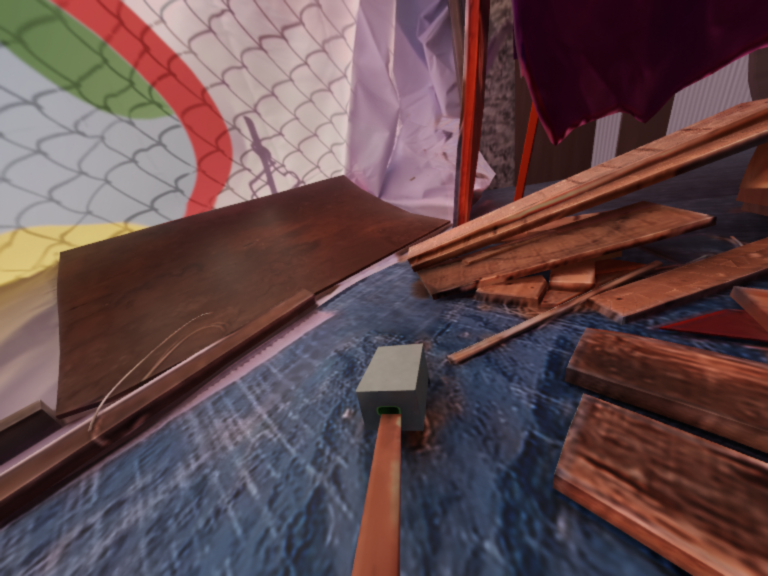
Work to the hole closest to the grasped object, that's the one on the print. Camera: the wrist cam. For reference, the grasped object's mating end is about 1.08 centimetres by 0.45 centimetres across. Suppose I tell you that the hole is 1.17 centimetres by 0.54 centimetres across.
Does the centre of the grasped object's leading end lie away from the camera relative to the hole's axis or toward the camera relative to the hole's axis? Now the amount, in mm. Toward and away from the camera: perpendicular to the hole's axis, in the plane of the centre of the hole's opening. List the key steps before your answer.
Leading end at (391, 414), hole at (388, 411)
Gap along the axis ≈ 4.9 mm
Pushed straight in, it lands at (392, 407)
Its miss has a component of 4.5 px toward the camera
Scale that way ≈ 1.5 px/mm
Offset = 4.5 / 1.5 = 3.0 mm
=> Toward, 3.0 mm
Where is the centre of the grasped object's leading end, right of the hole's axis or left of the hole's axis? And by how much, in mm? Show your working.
Leading end at (391, 414), hole at (388, 411)
Gap along the axis ≈ 4.9 mm
Pushed straight in, it lands at (392, 407)
Its miss has a component of 3.4 px right
Scale that way ≈ 1.88 px/mm
Offset = 3.4 / 1.88 = 1.8 mm
=> Right, 1.8 mm
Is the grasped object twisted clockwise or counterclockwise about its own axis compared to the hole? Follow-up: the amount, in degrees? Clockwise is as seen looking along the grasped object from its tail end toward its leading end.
Clockwise, 7 deg
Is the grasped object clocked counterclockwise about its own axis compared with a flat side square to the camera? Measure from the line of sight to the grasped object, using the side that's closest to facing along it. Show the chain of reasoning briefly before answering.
Across its leading end, its midline runs from (381, 414) to (401, 414)
Square to the camera, that would run from (381, 413) to (401, 416)
So it's rolled about 9° counterclockwise
=> Yes
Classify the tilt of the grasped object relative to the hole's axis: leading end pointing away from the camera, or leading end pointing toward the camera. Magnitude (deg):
Away, 15 deg
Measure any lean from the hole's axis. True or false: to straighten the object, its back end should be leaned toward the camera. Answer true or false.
false
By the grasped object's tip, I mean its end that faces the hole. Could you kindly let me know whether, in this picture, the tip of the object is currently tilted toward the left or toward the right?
The tip is tilted toward the left.
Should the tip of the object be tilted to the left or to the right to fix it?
The tip should be tilted to the right.
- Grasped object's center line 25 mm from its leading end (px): (387, 446)
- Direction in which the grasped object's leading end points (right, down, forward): [0.09, -0.03, 1.00]
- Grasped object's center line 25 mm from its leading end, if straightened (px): (379, 458)
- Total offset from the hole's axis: 3.5 mm
